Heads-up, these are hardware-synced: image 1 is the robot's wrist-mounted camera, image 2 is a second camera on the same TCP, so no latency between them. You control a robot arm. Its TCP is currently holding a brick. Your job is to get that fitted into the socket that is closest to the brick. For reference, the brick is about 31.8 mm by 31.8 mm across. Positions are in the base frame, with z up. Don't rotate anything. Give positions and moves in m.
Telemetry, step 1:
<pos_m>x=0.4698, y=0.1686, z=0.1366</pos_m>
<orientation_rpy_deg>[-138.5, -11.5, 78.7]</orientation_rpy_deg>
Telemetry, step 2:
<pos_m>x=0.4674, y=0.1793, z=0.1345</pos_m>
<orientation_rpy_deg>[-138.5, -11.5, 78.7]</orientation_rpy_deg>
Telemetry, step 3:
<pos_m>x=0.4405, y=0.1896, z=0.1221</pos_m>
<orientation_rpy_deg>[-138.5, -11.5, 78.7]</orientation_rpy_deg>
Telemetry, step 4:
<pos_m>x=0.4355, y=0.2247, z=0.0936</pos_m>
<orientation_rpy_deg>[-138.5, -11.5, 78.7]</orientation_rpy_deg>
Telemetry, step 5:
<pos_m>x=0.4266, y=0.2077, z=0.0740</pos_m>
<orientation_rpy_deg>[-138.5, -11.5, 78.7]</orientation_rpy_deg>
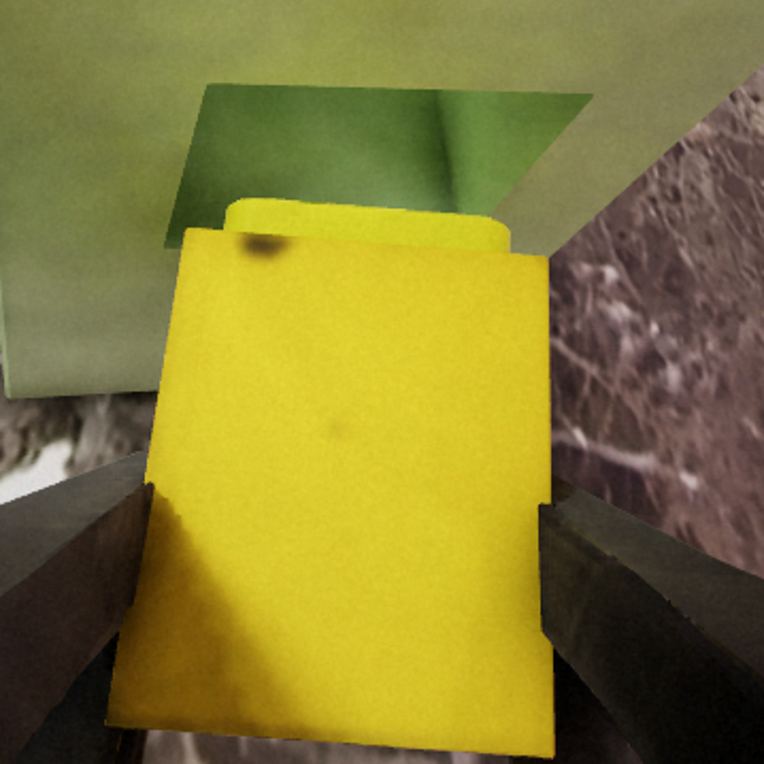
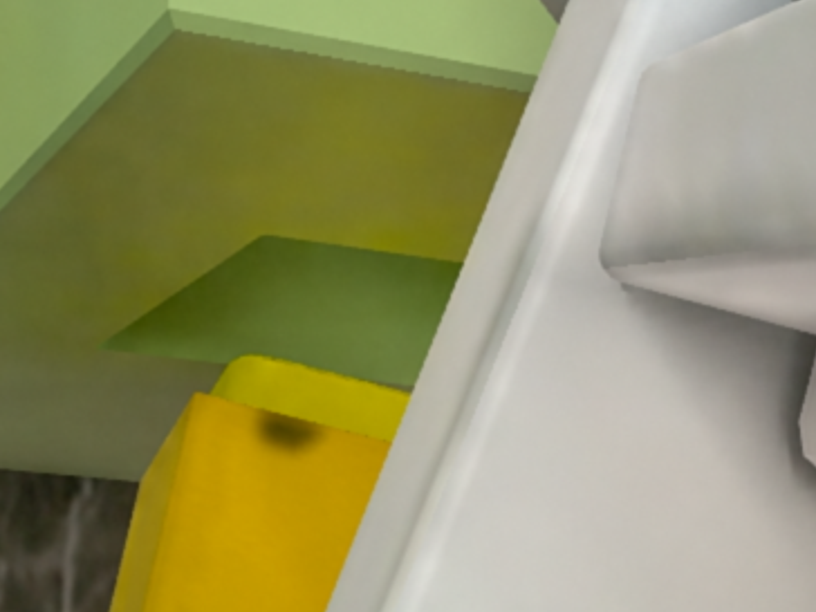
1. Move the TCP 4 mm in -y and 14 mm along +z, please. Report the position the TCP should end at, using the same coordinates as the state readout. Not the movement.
x=0.4266, y=0.2037, z=0.0880

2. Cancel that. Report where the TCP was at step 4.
x=0.4355, y=0.2247, z=0.0936
